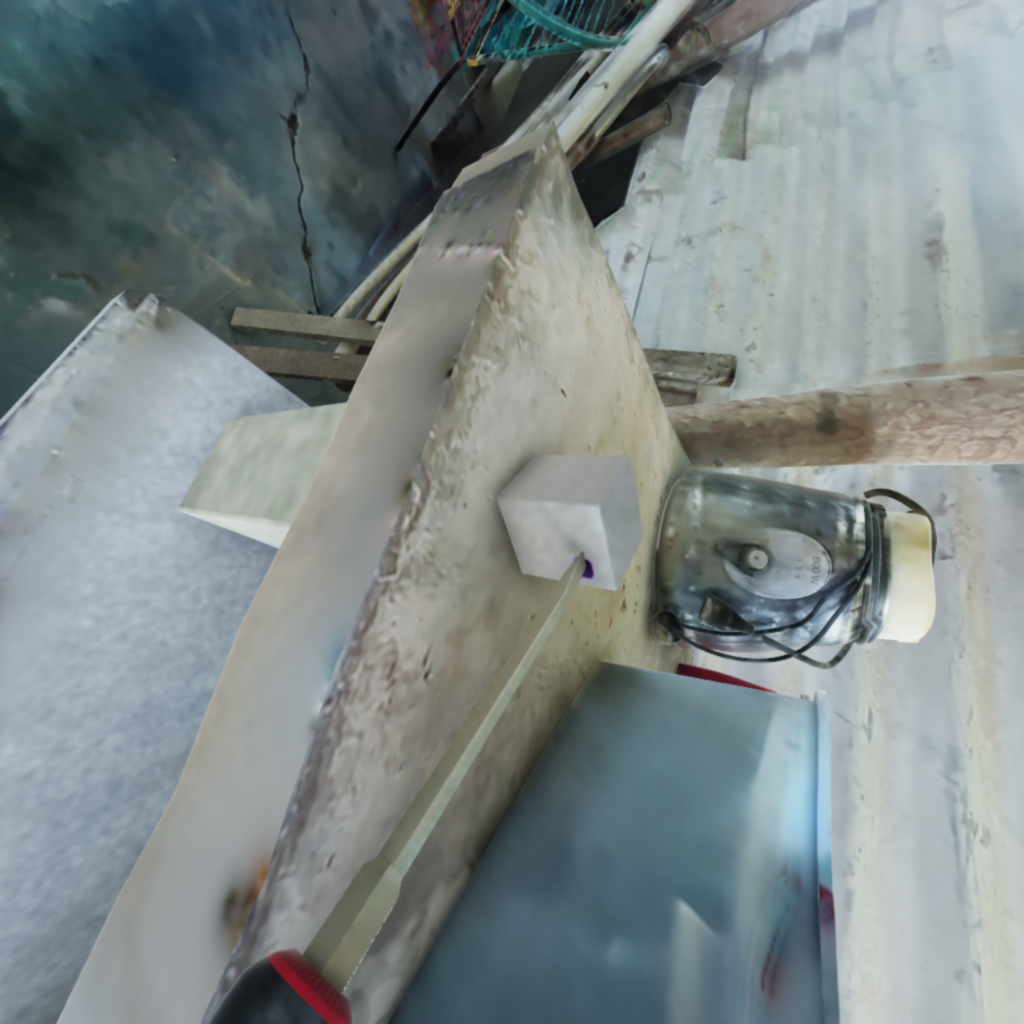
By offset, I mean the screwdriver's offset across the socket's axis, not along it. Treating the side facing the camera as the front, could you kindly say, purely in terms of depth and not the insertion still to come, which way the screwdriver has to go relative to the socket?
Toward the back

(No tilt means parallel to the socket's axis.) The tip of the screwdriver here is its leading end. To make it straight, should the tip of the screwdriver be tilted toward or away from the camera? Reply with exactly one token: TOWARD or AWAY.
TOWARD

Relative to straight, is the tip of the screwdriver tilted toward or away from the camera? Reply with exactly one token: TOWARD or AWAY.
AWAY
